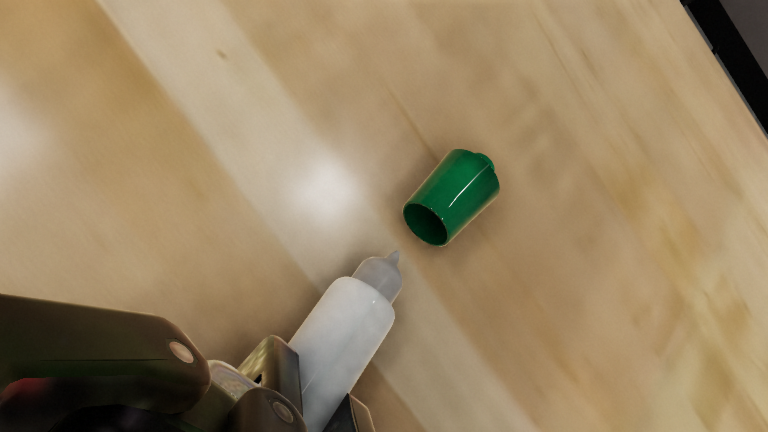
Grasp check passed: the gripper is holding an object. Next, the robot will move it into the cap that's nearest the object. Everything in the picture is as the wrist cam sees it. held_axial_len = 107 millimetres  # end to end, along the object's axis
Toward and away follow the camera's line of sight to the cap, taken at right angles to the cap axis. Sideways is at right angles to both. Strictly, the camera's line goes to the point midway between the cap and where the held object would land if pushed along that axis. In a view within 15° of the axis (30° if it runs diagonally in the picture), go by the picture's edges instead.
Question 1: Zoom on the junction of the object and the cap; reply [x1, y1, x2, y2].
[220, 160, 490, 430]
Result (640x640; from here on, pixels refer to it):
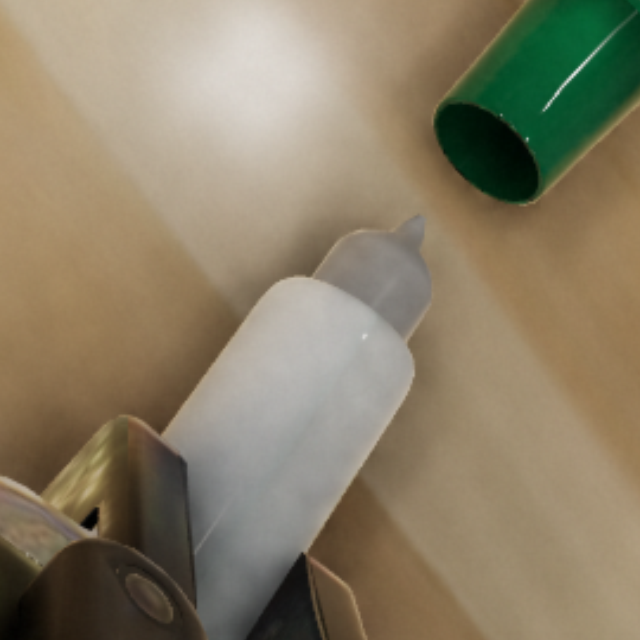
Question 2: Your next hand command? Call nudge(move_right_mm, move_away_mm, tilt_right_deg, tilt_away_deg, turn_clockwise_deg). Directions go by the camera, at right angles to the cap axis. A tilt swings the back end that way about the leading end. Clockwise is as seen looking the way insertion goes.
nudge(0.3, -1.7, -8, -1, 0)
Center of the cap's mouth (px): [486, 152]
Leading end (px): [421, 217]
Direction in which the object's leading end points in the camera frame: [0.51, -0.71, 0.48]
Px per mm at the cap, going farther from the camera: 4.9
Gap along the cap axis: 10.5 mm
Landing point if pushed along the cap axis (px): [479, 156]
